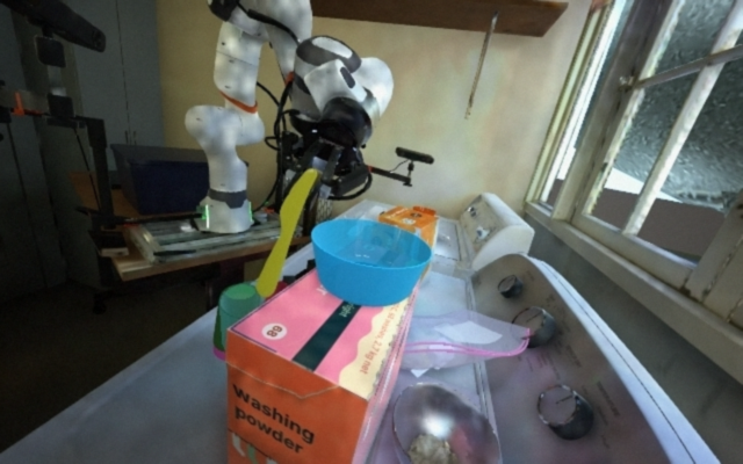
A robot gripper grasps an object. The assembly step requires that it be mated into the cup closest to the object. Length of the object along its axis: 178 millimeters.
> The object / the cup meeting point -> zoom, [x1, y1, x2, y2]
[180, 210, 320, 350]
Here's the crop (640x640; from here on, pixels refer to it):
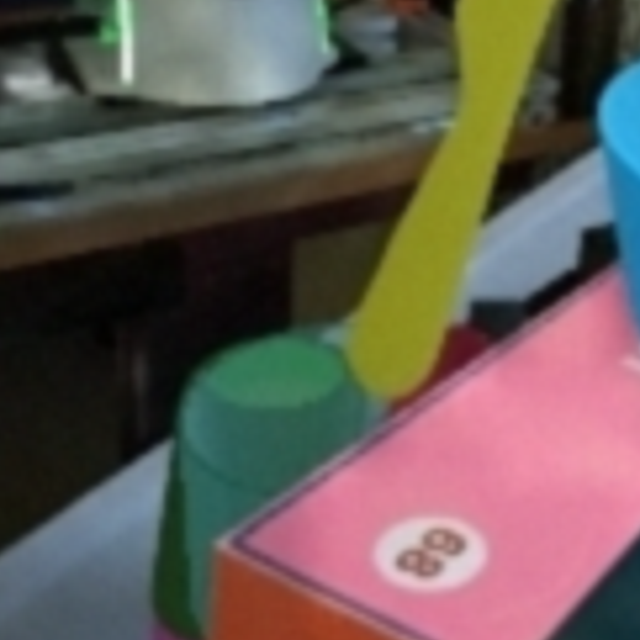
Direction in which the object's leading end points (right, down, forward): [-0.37, 0.92, 0.14]
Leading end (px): (380, 397)
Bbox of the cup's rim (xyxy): [184, 327, 503, 497]

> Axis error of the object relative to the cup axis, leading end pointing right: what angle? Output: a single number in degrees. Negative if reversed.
-15
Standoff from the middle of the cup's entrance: 2.0 mm

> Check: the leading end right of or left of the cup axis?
Right
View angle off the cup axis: 56°
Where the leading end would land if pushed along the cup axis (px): (380, 403)
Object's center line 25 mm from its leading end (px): (408, 319)

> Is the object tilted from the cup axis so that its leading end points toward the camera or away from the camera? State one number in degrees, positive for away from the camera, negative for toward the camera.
-6

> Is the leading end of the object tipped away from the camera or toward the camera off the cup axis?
Toward
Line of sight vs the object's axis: 63°
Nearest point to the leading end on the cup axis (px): (351, 397)
